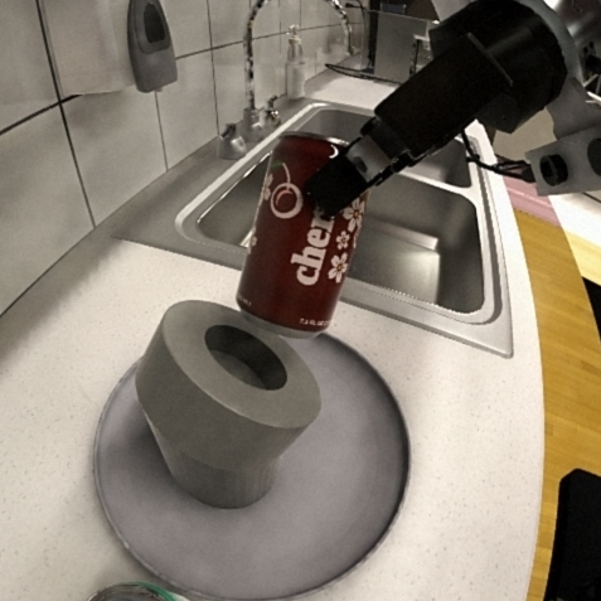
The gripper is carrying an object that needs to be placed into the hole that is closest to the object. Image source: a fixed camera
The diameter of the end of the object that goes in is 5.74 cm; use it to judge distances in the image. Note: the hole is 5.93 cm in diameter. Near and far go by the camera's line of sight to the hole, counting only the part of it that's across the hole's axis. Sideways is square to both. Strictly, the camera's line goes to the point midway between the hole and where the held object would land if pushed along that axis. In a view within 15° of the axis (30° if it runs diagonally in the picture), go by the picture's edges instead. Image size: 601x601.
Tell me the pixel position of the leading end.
x=278, y=323
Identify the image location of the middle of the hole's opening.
x=247, y=355
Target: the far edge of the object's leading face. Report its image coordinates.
x=285, y=315
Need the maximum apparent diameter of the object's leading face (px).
80 px
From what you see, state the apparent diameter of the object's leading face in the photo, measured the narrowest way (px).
22 px
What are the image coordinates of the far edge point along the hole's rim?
x=259, y=339
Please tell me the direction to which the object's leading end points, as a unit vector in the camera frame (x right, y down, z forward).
[-0.23, 0.91, 0.35]
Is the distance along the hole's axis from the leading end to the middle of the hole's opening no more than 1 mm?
no
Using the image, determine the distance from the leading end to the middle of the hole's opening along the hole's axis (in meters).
0.030 m
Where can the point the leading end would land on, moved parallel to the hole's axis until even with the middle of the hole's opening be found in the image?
x=252, y=361
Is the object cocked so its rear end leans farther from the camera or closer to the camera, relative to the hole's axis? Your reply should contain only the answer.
farther
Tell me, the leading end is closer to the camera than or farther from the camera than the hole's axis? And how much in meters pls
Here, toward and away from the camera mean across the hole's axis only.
closer, 0.002 m
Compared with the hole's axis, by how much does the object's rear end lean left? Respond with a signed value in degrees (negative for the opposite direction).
17
